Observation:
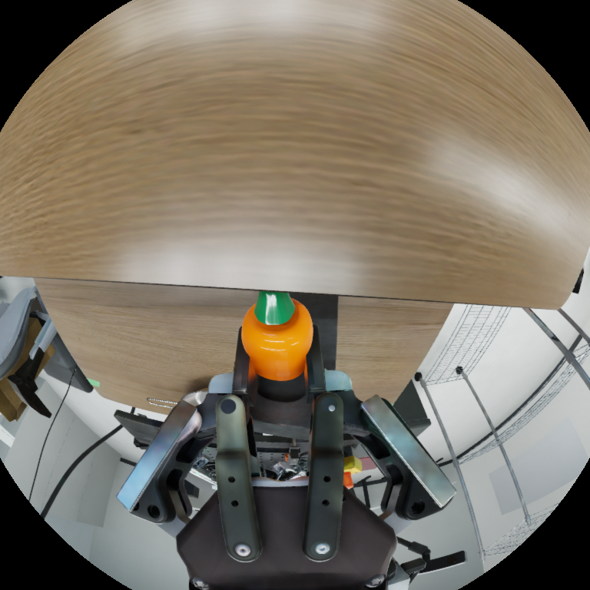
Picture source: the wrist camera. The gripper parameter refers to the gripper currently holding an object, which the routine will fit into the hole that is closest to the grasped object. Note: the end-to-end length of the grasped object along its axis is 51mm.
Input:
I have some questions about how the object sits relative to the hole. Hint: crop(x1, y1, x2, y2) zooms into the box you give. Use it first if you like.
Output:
crop(200, 270, 390, 460)
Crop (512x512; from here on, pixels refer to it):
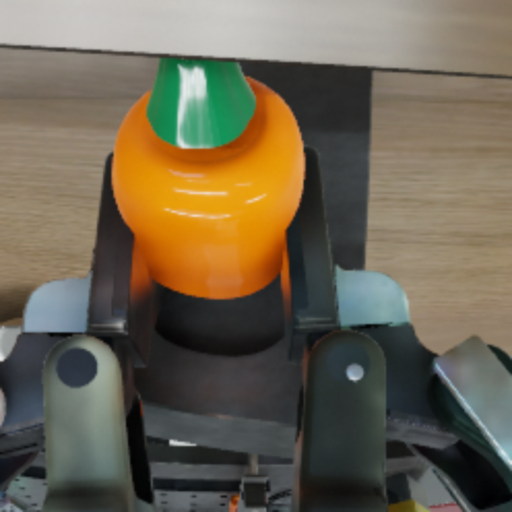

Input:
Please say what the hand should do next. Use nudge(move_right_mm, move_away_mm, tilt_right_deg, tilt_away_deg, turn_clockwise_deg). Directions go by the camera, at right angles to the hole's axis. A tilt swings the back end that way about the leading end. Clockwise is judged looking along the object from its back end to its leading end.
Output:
nudge(0.4, 2.8, 0, 12, 0)
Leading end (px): (214, 232)
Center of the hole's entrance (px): (223, 292)
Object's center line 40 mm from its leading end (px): (197, 100)
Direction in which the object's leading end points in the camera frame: [0.01, 0.71, 0.70]

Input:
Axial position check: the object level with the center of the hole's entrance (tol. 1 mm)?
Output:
No
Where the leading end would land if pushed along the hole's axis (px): (223, 302)
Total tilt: 12 degrees
